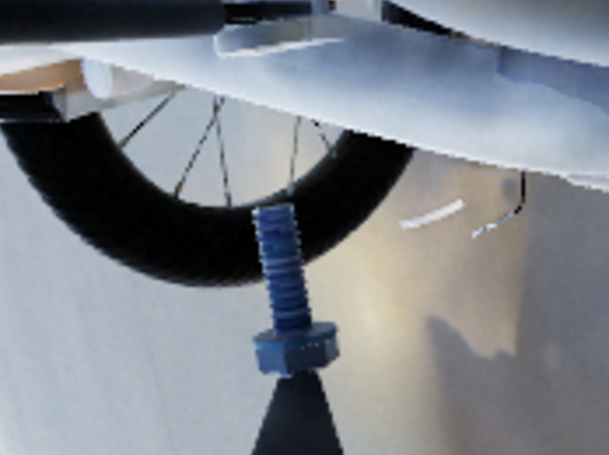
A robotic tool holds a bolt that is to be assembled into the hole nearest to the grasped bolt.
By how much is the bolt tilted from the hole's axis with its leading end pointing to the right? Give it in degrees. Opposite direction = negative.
0

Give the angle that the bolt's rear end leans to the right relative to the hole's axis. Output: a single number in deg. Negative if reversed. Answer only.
0

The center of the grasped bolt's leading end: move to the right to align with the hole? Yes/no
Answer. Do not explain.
Yes
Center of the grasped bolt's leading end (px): [272, 207]
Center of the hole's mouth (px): [263, 48]
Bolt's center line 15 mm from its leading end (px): [291, 317]
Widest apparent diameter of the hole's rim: 55 px
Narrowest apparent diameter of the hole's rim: 3 px
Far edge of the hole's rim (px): [263, 50]
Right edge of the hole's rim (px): [291, 44]
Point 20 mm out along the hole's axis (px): [289, 201]
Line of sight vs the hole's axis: 87°
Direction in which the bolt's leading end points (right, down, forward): [-0.15, -0.96, -0.24]
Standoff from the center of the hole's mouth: 20 mm
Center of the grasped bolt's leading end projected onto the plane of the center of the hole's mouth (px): [245, 50]
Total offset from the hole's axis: 3 mm
